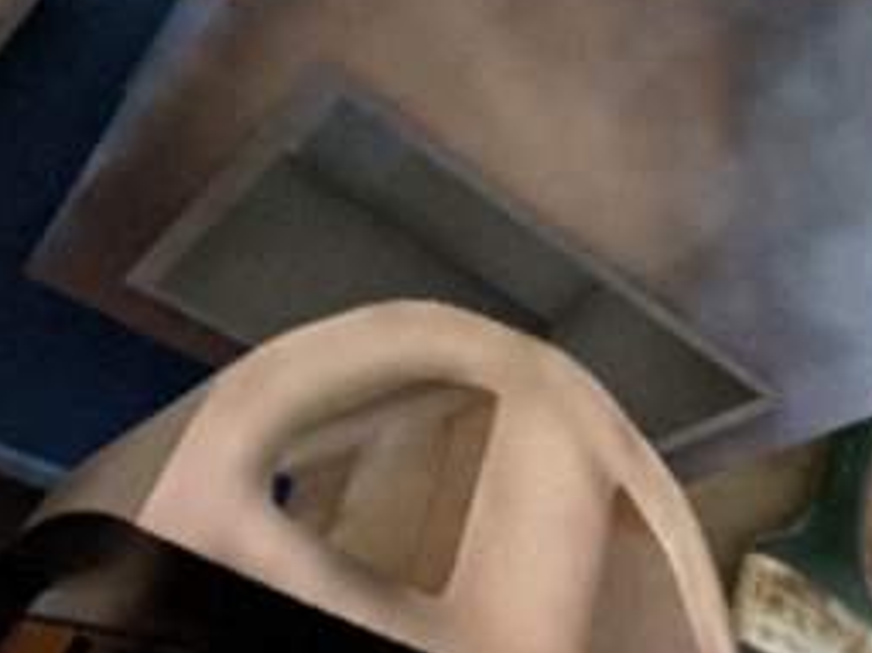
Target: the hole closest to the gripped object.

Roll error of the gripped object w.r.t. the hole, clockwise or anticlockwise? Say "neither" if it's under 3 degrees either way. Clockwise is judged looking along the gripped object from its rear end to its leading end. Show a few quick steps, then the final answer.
Across its leading end, its midline runs from (394,362) to (523,453)
Matched to the hole, that would run from (393,362) to (523,453)
So it's rolled about 0°
Final answer: neither
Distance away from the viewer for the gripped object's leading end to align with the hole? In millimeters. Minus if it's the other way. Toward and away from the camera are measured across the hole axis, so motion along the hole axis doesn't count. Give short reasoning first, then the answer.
Leading end at (461,410), hole at (468,343)
Gap along the axis ≈ 9.3 mm
Pushed straight in, it lands at (469,340)
Its miss has a component of 3.0 px toward the viewer
Scale that way ≈ 5.24 px/mm
Offset = 3.0 / 5.24 = 0.6 mm
Final answer: 0.6
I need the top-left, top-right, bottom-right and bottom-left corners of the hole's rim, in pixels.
(340,93), (763,396), (543,489), (152,286)
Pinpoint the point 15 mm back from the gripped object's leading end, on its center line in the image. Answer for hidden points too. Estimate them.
(421,541)
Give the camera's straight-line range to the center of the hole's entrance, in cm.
9.6 cm
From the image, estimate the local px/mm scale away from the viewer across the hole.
5.2
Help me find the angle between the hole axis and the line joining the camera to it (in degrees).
54
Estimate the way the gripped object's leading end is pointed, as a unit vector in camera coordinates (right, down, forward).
[0.24, -0.73, 0.64]
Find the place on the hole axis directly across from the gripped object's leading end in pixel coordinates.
(461,412)
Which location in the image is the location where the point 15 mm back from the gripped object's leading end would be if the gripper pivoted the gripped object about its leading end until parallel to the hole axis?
(446,545)
